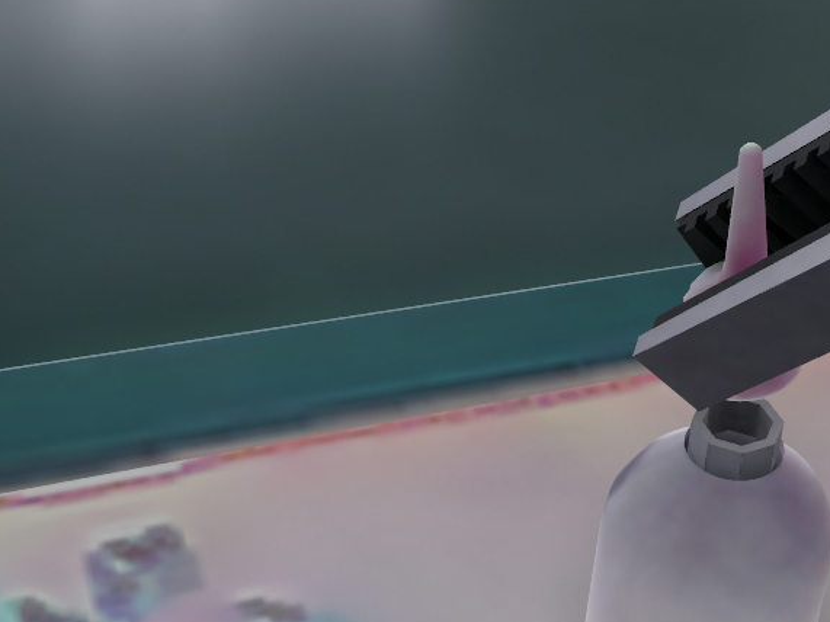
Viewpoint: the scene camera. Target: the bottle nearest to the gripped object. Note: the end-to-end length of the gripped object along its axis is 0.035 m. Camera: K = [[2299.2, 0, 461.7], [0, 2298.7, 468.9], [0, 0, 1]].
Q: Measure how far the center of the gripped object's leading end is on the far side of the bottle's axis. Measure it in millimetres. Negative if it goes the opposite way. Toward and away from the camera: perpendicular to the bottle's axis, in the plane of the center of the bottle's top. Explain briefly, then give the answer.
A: Leading end at (741, 362), bottle at (737, 421)
Gap along the axis ≈ 10.1 mm
Pushed straight on, it lands at (732, 416)
Its miss has a component of 3.8 px further from the camera
Scale that way ≈ 4.83 px/mm
Offset = 3.8 / 4.83 = 0.8 mm
Final answer: 0.8
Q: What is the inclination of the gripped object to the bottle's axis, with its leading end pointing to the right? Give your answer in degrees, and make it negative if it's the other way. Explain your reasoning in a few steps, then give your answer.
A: Leading end at (741, 362)
30 mm back along its center line: (748, 181)
If it were straight, that would be at (770, 182)
The difference has a component of 22.1 px to the left
At about 7.97 px/mm, that's 22.1 / 7.97 = 2.8 mm
Its top leans asin(2.8 / 30) = 5° that way, so its leading end points to the right
Final answer: 5
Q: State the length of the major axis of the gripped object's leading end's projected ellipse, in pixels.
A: 124
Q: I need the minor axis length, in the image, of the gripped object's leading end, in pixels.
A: 79
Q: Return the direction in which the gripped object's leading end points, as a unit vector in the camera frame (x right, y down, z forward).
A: [0.06, 0.73, 0.68]
